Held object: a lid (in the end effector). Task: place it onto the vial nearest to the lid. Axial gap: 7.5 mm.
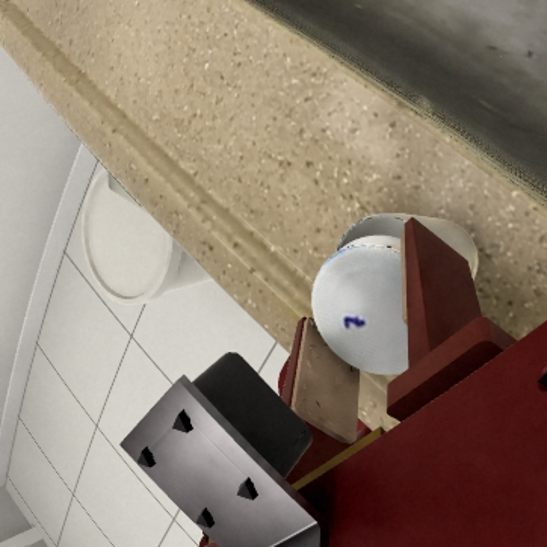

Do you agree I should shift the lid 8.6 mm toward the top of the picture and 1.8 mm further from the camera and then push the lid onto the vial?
No. Tilt the lid's back end 14 degrees toward the top of the picture, pivoting on its leading end. Then make that move, and slide it straight on.
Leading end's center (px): [385, 301]
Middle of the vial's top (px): [383, 273]
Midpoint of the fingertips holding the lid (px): [379, 295]
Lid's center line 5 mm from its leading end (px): [380, 307]
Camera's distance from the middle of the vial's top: 19.2 cm
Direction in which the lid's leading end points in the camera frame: [0.30, -0.33, 0.89]
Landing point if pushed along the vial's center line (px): [395, 297]
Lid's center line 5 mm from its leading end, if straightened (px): [378, 303]
